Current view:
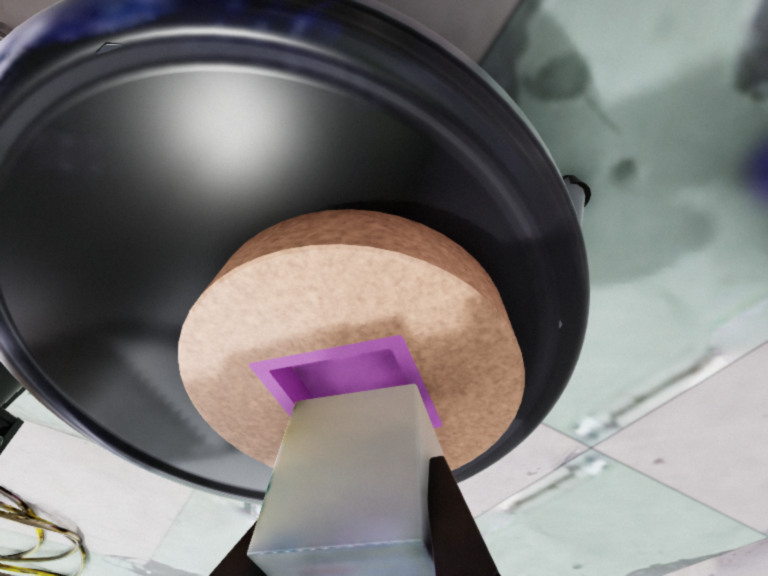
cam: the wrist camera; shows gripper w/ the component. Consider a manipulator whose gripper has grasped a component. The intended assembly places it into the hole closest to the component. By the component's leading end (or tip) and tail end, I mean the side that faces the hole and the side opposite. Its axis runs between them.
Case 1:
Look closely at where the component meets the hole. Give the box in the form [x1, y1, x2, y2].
[130, 166, 540, 576]
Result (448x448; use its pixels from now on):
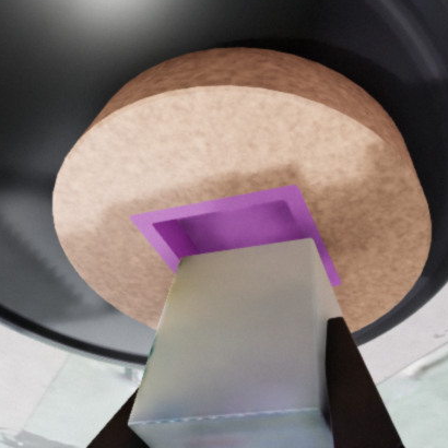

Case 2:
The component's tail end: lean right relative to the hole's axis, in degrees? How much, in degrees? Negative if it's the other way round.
-1

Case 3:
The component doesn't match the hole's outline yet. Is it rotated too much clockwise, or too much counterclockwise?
It's rotated too much clockwise.

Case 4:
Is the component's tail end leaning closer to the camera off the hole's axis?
yes

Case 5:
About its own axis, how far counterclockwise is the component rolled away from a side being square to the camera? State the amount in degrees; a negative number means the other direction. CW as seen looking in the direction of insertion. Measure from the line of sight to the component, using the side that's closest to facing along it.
21

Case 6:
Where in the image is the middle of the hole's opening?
(240, 252)

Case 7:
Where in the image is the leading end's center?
(264, 286)

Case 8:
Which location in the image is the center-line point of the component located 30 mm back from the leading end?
(254, 395)

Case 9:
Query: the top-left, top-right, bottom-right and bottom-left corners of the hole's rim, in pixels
(151, 224), (286, 194), (322, 278), (204, 299)

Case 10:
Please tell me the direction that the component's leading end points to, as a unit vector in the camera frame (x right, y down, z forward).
[0.05, -0.50, 0.87]

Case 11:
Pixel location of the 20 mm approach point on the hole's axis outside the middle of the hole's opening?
(232, 310)

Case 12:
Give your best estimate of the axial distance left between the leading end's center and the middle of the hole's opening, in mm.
11.6 mm

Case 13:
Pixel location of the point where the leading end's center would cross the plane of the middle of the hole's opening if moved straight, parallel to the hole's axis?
(267, 254)

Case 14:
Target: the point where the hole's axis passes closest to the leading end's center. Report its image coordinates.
(236, 284)
